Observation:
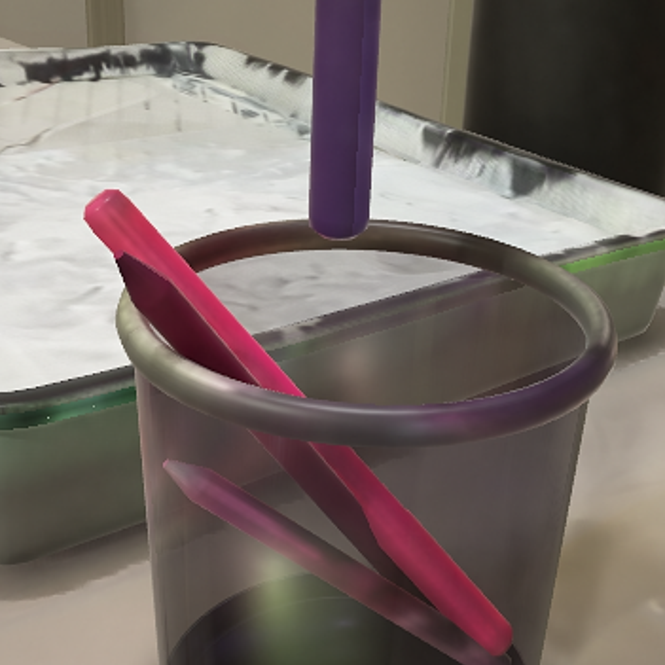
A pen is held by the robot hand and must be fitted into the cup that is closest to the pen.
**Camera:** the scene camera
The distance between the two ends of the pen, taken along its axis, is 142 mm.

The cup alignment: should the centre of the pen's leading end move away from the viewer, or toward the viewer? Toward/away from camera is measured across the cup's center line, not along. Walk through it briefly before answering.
Leading end at [337, 234], cup at [371, 297]
Gap along the axis ≈ 10.7 mm
Pushed straight in, it lands at [335, 287]
Its miss has a component of 7.7 px away from the viewer
Scale that way ≈ 2.02 px/mm
Offset = 7.7 / 2.02 = 3.8 mm
So: toward
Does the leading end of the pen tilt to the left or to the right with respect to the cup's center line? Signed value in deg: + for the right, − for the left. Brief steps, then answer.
Leading end at [337, 234]
30 mm back along its center line: [346, 72]
If it were straight, that would be at [344, 72]
The difference has a component of 2.0 px to the right
At about 5.74 px/mm, that's 2.0 / 5.74 = 0.3 mm
Its tail end leans asin(0.3 / 30) = 1° that way, so its leading end points to the left
So: -1
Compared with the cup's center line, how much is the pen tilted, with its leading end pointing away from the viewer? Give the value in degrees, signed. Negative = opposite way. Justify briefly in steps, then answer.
Leading end at [337, 234]
30 mm back along its center line: [346, 72]
If it were straight, that would be at [344, 72]
The difference has a component of 0.1 px toward the viewer
At about 1.19 px/mm, that's 0.1 / 1.19 = 0.1 mm
Its tail end leans asin(0.1 / 30) = 0° that way
So: 0
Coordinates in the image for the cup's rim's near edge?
[370, 402]
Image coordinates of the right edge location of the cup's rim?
[593, 308]
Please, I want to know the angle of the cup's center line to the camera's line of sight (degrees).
67°
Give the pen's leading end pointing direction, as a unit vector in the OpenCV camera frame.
[-0.08, 0.91, 0.41]
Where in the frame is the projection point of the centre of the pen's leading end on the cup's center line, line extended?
[374, 243]
